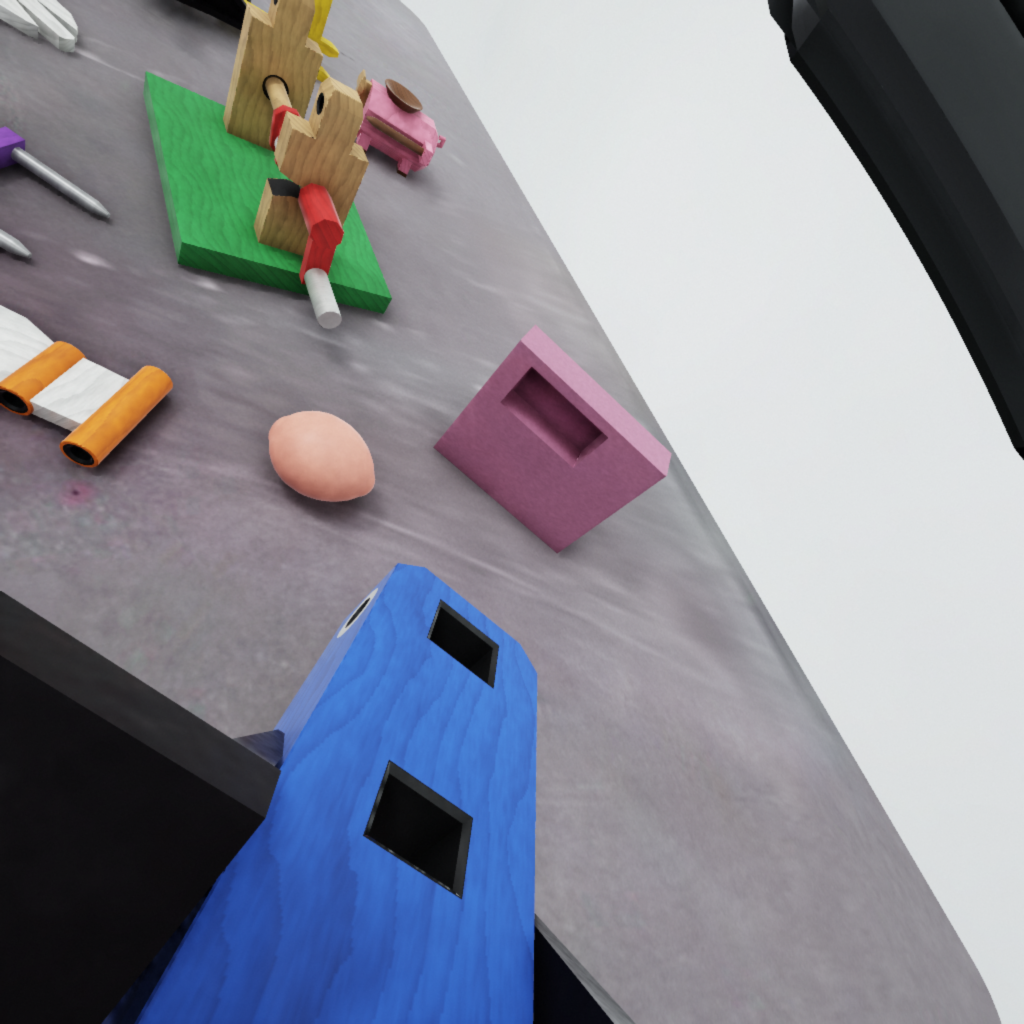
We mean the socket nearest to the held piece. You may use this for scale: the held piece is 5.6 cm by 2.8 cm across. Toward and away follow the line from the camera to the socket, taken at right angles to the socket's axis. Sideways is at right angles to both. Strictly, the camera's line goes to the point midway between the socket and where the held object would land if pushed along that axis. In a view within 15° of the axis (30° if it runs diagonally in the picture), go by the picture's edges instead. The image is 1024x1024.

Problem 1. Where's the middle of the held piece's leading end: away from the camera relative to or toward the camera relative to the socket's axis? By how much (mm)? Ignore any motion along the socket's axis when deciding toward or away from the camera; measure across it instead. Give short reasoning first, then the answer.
Leading end at (445, 632), socket at (553, 419)
Gap along the axis ≈ 165.4 mm
Pushed straight in, it lands at (571, 410)
Its miss has a component of 17.1 px toward the camera
Scale that way ≈ 1.55 px/mm
Offset = 17.1 / 1.55 = 11.0 mm
Answer: 11.0 mm toward
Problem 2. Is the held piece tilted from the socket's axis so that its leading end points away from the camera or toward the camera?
Away
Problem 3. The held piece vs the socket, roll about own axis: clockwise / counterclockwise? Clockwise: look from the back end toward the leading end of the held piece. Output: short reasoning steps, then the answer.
Across its leading end, its midline runs from (394, 592) to (495, 671)
Matched to the socket, that would run from (392, 593) to (496, 670)
So it's rolled about 2° clockwise
Answer: Clockwise
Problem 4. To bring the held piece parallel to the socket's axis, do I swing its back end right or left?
Left
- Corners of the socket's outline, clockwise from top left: (531, 366), (608, 437), (573, 468), (500, 402)
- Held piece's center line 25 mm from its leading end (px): (430, 684)
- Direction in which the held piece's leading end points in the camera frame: [0.05, -0.36, 0.93]
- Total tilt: 23 degrees
